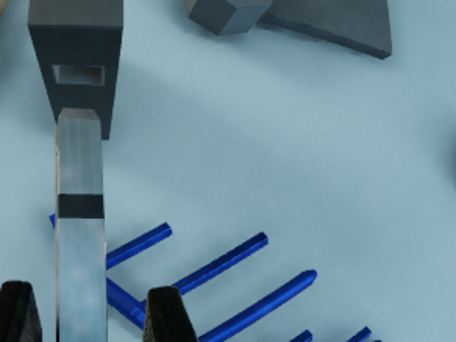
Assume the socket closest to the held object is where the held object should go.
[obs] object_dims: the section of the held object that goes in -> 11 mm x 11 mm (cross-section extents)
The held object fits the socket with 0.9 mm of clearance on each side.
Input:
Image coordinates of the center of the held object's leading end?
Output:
[76, 115]
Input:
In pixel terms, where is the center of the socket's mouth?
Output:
[79, 75]
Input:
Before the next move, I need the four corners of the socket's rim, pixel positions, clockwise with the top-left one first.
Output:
[53, 65], [103, 67], [102, 84], [57, 83]
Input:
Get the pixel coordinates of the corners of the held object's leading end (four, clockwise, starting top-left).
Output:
[61, 106], [96, 107], [91, 123], [58, 122]
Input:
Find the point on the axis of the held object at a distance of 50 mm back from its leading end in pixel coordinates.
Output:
[80, 305]
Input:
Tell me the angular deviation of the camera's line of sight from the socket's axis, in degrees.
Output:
68 degrees
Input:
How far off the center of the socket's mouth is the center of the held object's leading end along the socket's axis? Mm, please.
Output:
11 mm
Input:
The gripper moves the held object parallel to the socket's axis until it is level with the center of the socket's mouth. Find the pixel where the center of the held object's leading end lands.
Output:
[78, 78]
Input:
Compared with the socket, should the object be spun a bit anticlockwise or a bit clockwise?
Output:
anticlockwise
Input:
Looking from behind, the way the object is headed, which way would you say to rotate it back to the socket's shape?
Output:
Counterclockwise.
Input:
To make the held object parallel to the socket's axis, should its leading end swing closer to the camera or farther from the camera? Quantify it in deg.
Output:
closer, 11 degrees
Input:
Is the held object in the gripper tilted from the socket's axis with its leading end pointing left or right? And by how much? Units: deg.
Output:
left, 4 degrees
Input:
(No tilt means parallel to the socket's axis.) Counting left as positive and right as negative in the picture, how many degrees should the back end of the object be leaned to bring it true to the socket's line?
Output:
4°
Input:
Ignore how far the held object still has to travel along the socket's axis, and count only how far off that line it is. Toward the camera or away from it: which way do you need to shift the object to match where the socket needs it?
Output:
Toward
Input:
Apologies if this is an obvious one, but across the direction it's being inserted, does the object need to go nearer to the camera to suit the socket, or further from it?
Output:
nearer
